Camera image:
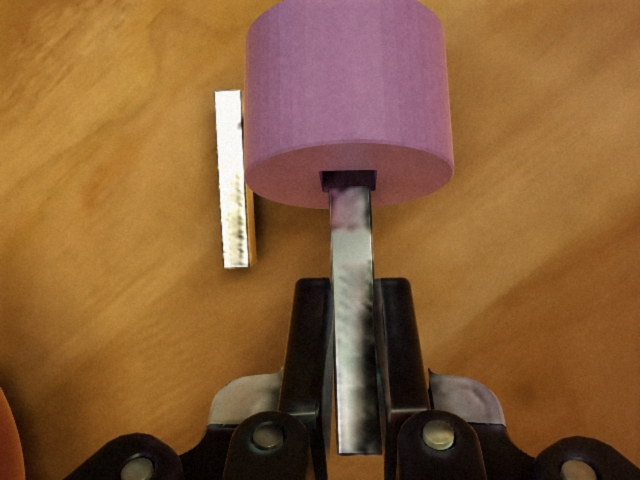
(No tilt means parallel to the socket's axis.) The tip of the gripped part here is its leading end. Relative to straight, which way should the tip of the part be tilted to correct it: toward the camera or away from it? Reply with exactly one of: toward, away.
toward

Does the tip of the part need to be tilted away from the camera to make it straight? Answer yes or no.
no

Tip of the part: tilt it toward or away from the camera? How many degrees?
Toward, 2°

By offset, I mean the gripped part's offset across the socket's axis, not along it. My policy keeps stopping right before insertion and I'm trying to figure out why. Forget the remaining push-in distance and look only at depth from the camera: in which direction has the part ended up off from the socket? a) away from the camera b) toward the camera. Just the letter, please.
a

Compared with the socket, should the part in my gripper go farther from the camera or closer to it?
It should go closer to the camera.

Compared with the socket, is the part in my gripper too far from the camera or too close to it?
It's too far from the camera.
